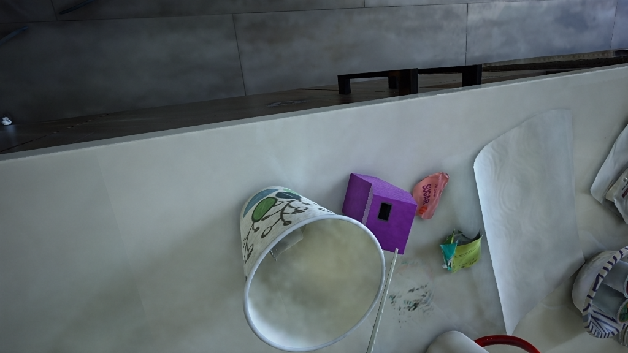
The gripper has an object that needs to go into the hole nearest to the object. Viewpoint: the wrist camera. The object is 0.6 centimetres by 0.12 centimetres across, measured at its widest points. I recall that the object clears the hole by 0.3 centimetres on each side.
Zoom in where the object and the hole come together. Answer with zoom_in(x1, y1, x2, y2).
zoom_in(320, 170, 440, 290)
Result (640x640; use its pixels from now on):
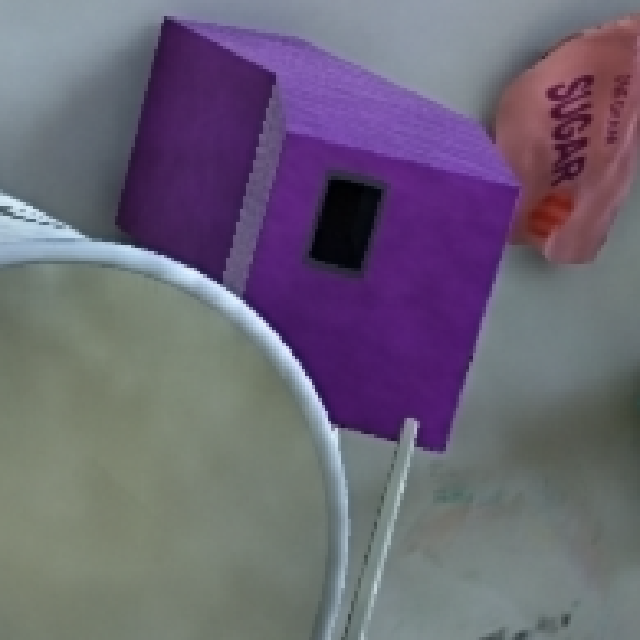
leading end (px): [406, 442]
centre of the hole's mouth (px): [345, 224]
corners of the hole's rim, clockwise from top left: [330, 176], [383, 189], [360, 271], [308, 258]
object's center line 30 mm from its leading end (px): [369, 581]
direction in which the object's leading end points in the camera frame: [0.33, -0.14, 0.93]
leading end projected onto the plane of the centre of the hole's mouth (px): [344, 212]
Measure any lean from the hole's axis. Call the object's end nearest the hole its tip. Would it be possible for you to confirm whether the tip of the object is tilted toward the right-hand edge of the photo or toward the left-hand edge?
It is tilted toward the right-hand edge.
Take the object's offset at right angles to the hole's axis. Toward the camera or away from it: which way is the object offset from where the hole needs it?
Toward
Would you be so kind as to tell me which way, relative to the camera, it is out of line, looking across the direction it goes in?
Toward the camera
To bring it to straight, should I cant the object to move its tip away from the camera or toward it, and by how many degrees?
Tip toward the camera, 4.6°
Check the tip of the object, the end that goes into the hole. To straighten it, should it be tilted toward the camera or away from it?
Toward the camera
